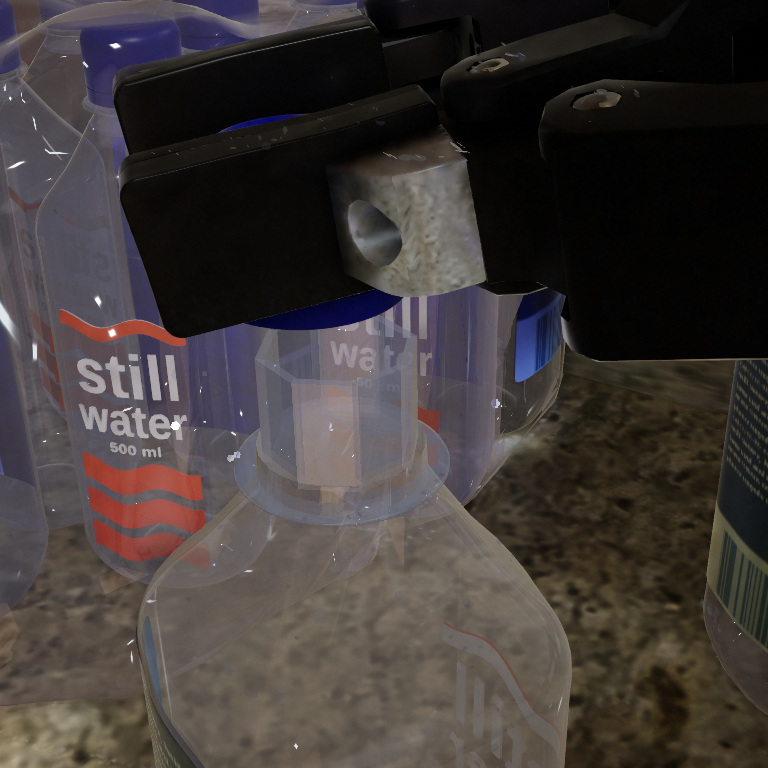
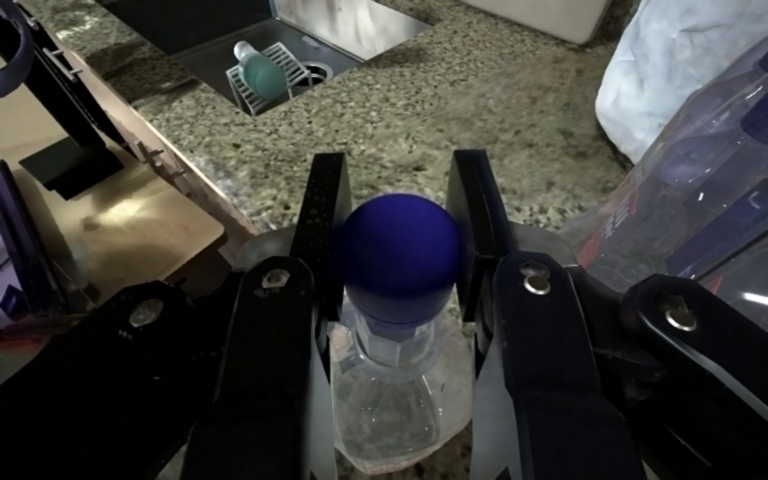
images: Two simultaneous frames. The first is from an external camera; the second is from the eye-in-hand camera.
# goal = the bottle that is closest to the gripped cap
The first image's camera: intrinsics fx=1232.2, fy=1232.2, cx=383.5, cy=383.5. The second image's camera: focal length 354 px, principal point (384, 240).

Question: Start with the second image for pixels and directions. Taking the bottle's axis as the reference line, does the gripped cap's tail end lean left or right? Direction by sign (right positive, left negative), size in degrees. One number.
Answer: -0.7

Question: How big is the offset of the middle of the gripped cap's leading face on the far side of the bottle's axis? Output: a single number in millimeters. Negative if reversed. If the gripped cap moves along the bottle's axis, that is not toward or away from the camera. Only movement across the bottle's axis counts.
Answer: 3.8

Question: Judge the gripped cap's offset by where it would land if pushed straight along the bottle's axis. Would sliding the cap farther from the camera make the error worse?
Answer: Yes

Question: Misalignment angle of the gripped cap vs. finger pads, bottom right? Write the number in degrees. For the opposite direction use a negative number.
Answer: -0.9
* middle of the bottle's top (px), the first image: (337, 347)
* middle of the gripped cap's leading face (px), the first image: (307, 282)
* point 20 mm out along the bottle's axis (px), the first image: (331, 216)
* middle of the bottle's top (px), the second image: (396, 307)
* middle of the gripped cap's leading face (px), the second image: (398, 278)
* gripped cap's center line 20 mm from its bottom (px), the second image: (401, 235)
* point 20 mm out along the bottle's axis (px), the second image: (398, 272)
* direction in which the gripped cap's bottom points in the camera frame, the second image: [0.01, 0.58, 0.81]
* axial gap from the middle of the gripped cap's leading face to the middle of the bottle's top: 10.4 mm
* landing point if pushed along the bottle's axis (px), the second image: (397, 295)
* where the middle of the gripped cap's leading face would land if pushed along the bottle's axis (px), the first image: (310, 348)

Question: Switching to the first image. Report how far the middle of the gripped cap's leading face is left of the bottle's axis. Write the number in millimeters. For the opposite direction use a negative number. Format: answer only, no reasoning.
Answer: 3.8

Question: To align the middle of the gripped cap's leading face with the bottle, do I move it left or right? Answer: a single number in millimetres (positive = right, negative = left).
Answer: 3.8
